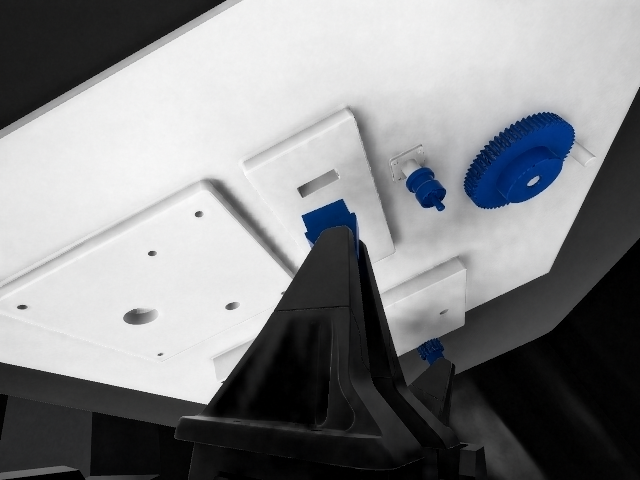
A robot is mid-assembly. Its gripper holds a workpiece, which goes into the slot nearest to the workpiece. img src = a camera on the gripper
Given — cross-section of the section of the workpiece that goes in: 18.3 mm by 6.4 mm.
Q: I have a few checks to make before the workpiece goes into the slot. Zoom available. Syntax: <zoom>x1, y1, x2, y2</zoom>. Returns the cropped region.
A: <zoom>250, 140, 370, 260</zoom>
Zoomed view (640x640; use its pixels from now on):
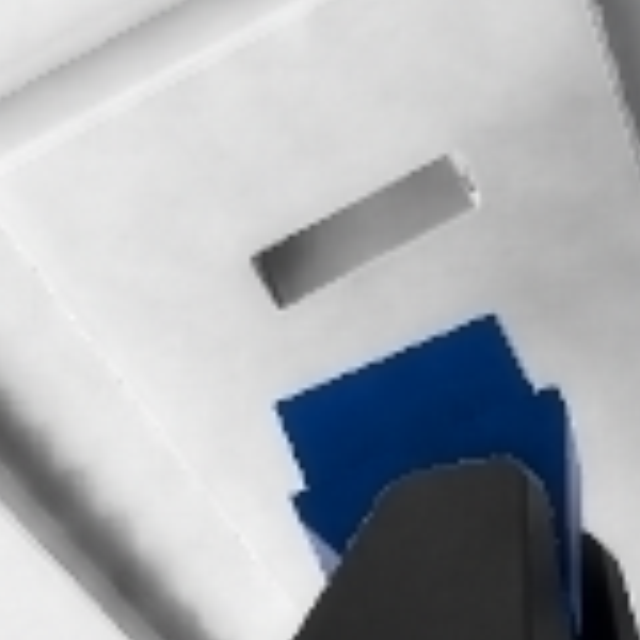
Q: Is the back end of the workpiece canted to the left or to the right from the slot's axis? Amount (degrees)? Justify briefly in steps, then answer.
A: Leading end at [392, 382]
10 mm back along its center line: [435, 478]
If it were straight, that would be at [437, 476]
The difference has a component of 2.5 px to the left
At about 13.42 px/mm, that's 2.5 / 13.42 = 0.2 mm
Its back end leans asin(0.2 / 10) = 1° that way, so its leading end points to the right
Final answer: left, 1°
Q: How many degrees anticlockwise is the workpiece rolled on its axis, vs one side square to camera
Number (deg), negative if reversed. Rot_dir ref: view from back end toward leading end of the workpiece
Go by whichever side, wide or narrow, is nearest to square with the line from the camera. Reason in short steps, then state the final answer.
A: Across its leading end, its midline runs from [283, 427] to [500, 337]
Square to the camera, that would run from [285, 431] to [499, 333]
So it's rolled about 3° clockwise
Final answer: -3
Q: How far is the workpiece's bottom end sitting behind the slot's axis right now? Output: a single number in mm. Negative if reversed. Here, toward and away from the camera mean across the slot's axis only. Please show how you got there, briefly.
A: Leading end at [392, 382], slot at [367, 232]
Gap along the axis ≈ 19.1 mm
Pushed straight in, it lands at [315, 222]
Its miss has a component of 32.7 px toward the viewer
Scale that way ≈ 8.35 px/mm
Offset = 32.7 / 8.35 = 3.9 mm
Final answer: -3.9
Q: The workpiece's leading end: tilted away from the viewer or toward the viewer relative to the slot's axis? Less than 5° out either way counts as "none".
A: none
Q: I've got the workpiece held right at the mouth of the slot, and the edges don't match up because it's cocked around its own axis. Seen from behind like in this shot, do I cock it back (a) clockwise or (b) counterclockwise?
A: b
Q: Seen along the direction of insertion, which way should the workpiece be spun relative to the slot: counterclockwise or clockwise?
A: It should be spun counterclockwise.
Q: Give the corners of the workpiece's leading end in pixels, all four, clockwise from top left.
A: [272, 403], [494, 311], [507, 361], [293, 450]
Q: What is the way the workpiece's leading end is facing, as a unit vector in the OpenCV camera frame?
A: [-0.32, -0.76, 0.56]
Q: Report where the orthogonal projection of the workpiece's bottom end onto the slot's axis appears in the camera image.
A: [446, 390]
